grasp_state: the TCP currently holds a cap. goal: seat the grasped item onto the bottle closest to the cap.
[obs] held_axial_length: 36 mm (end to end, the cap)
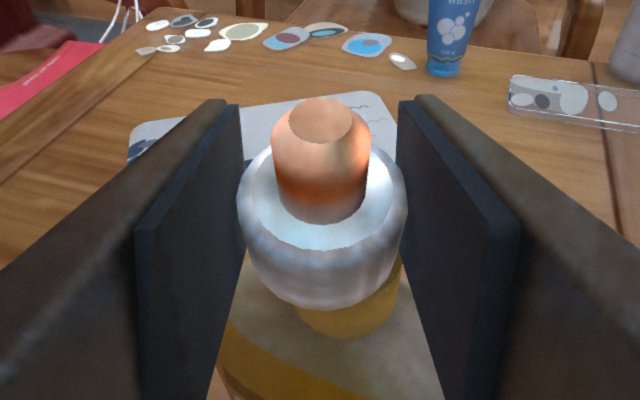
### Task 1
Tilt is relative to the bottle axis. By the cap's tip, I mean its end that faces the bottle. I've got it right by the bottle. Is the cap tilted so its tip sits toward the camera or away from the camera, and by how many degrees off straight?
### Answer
Tip away from the camera, 11.1°
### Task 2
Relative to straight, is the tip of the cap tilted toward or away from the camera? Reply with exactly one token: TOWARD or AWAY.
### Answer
AWAY
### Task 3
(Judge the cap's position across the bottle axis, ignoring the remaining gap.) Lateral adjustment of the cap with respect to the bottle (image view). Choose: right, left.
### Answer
Right
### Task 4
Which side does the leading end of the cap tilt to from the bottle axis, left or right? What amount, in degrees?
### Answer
left, 0.6°
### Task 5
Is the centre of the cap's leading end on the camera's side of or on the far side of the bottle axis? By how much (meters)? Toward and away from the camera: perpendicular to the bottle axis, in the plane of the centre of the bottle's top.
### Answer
0.000 m
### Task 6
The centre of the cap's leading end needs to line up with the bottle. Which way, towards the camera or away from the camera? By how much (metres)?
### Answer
0.000 m
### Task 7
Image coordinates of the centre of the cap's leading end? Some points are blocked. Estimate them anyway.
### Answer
(323, 240)
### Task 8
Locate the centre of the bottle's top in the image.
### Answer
(344, 250)
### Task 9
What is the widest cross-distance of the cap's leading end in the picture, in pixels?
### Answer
147 px
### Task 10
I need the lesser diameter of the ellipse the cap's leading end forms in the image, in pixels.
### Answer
129 px
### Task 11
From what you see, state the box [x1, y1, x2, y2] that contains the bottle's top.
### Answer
[287, 209, 403, 300]
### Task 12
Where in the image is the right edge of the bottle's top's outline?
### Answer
(403, 250)
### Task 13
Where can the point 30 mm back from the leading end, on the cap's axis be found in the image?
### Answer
(321, 147)
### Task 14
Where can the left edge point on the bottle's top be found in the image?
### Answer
(286, 251)
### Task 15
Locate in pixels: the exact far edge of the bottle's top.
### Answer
(343, 208)
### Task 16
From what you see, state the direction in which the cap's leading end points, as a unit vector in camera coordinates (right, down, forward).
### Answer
[0.02, 0.56, 0.83]
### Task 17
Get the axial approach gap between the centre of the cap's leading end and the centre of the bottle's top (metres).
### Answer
0.004 m
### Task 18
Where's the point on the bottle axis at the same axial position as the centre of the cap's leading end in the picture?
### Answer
(345, 239)
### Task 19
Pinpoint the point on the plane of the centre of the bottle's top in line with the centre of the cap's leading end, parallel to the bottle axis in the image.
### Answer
(323, 251)
